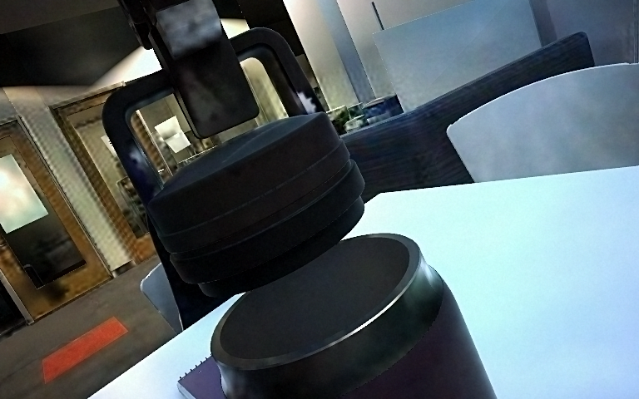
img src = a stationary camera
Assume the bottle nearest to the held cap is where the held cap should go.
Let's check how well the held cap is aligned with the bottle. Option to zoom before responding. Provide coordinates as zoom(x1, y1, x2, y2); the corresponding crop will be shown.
zoom(140, 20, 500, 380)
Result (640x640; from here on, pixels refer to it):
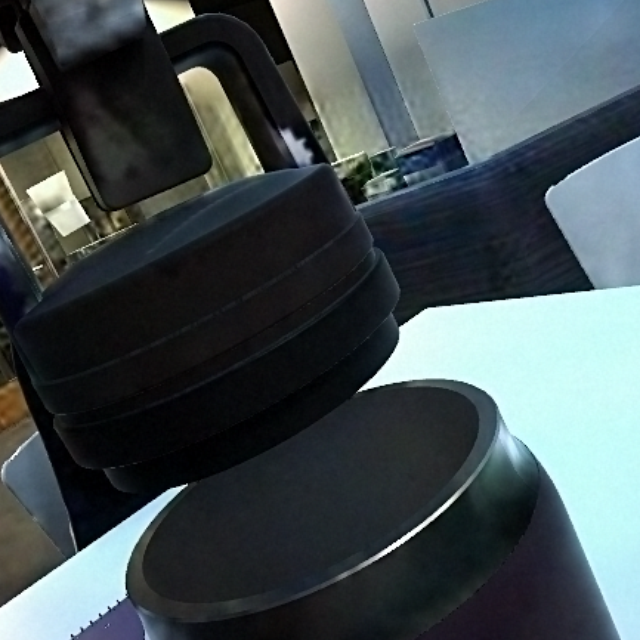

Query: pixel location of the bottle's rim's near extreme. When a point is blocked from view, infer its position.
(350, 558)

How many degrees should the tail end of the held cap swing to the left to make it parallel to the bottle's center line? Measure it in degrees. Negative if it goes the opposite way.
-2

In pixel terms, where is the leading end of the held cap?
(254, 395)

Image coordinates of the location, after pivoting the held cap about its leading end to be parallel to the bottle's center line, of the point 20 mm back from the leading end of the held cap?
(213, 314)

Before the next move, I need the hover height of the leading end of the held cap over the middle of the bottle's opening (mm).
13.3 mm

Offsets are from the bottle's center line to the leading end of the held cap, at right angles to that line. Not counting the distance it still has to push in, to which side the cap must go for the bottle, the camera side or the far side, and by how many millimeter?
To the camera side, 23.4 mm.

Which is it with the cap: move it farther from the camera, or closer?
Move it closer to the camera, 23.4 mm.

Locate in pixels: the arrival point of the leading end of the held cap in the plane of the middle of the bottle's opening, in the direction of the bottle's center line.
(280, 447)

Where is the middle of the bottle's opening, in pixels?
(308, 478)

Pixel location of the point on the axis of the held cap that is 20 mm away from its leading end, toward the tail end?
(211, 315)

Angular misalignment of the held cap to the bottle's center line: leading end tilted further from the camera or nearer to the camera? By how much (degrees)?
Further, 1 degree

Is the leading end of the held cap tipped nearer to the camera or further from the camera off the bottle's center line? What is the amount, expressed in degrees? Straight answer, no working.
Further, 1 degree

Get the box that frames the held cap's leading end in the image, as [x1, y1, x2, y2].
[110, 317, 399, 493]
